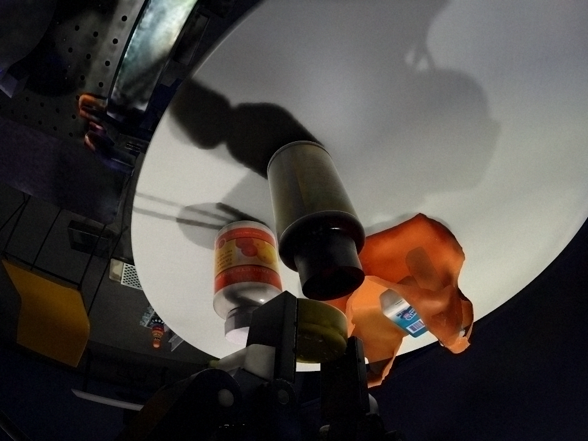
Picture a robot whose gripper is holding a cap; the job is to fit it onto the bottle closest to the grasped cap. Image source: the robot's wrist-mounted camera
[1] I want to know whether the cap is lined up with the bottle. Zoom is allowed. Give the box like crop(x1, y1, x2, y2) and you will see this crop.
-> crop(200, 181, 460, 441)
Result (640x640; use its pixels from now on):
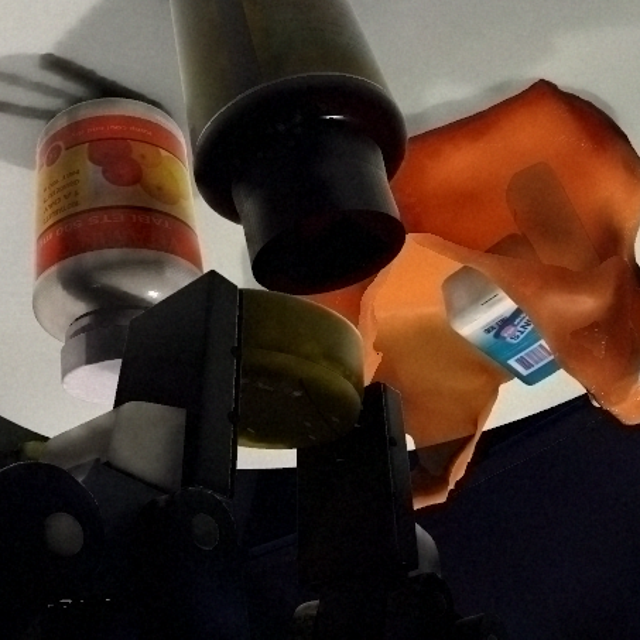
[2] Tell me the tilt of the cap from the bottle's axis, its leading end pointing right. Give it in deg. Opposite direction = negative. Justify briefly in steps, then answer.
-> Leading end at (257, 343)
10 mm back along its center line: (250, 390)
If it were straight, that would be at (267, 391)
The difference has a component of 15.8 px left
At about 5.5 px/mm, that's 15.8 / 5.5 = 2.9 mm
Its back end leans asin(2.9 / 10) = 17° that way, so its leading end points right
Answer: +17
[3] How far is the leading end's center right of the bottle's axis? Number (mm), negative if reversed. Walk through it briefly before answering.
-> Leading end at (257, 343), bottle at (330, 256)
Gap along the axis ≈ 16.9 mm
Pushed straight on, it lands at (243, 268)
Its miss has a component of 87.5 px left
Scale that way ≈ 4.92 px/mm
Offset = 87.5 / 4.92 = 17.8 mm
Answer: -17.8
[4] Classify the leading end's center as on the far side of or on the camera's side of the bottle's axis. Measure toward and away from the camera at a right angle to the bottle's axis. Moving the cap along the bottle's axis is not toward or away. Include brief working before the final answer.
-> Leading end at (257, 343), bottle at (330, 256)
Gap along the axis ≈ 16.9 mm
Pushed straight on, it lands at (243, 268)
Its miss has a component of 8.5 px towards the camera
Scale that way ≈ 2.39 px/mm
Offset = 8.5 / 2.39 = 3.6 mm
Answer: camera's side
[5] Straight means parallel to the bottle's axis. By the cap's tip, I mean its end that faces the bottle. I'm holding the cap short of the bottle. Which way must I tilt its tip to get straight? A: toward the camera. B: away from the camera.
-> A
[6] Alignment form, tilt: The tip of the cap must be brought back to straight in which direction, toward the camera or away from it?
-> The tip must be brought back 6° toward the camera.
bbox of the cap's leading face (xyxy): [153, 288, 363, 386]
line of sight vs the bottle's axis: 61°
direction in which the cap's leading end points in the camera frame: [0.15, -0.67, 0.73]
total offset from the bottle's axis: 18.1 mm
